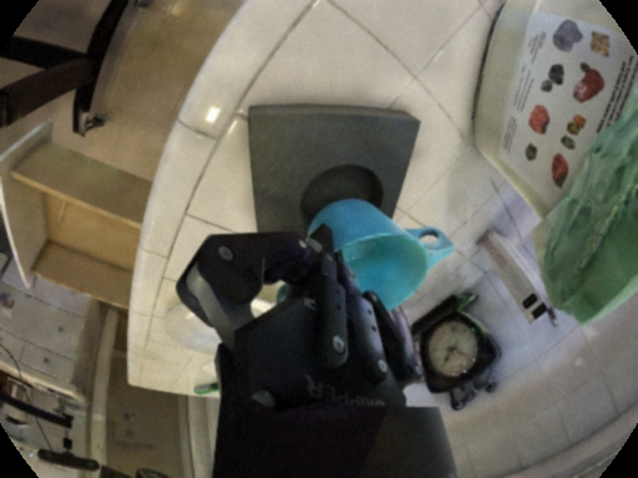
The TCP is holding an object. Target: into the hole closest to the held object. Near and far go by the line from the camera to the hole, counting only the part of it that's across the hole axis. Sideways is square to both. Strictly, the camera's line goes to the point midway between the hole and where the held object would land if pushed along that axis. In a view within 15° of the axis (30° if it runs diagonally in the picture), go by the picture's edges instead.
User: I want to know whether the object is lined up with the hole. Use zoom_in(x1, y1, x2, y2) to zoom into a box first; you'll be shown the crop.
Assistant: zoom_in(270, 130, 470, 330)
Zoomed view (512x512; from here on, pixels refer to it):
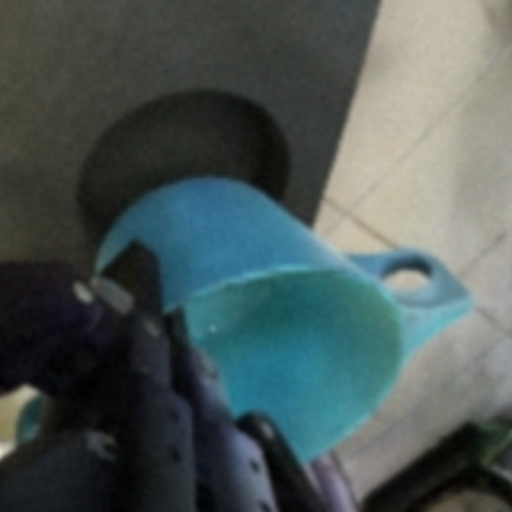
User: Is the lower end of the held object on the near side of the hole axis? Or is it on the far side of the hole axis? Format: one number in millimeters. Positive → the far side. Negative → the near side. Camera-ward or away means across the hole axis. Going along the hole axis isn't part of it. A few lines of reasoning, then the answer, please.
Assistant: Leading end at [192, 256], hole at [186, 188]
Gap along the axis ≈ 14.4 mm
Pushed straight in, it lands at [180, 230]
Its miss has a component of 35.2 px to the far side
Scale that way ≈ 2.08 px/mm
Offset = 35.2 / 2.08 = 16.9 mm
Final answer: 16.9
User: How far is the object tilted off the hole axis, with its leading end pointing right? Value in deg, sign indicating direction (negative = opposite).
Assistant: 0
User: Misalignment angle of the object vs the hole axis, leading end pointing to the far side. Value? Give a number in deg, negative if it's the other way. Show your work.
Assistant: Leading end at [192, 256]
50 mm back along its center line: [235, 362]
If it were straight, that would be at [238, 367]
The difference has a component of 5.6 px to the near side
At about 1.83 px/mm, that's 5.6 / 1.83 = 3.1 mm
Its rear end leans asin(3.1 / 50) = 4° that way, so its leading end points to the far side
Final answer: 4
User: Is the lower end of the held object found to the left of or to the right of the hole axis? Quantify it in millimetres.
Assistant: Left, 8.0 mm
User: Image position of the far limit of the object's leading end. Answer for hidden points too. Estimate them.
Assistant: [218, 314]
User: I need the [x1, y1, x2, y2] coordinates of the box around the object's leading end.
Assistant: [97, 175, 281, 324]
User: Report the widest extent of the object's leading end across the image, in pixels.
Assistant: 191 px
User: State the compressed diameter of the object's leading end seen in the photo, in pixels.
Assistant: 140 px
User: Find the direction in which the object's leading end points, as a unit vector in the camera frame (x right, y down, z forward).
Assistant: [-0.19, -0.65, 0.73]
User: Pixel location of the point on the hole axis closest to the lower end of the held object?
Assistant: [199, 214]
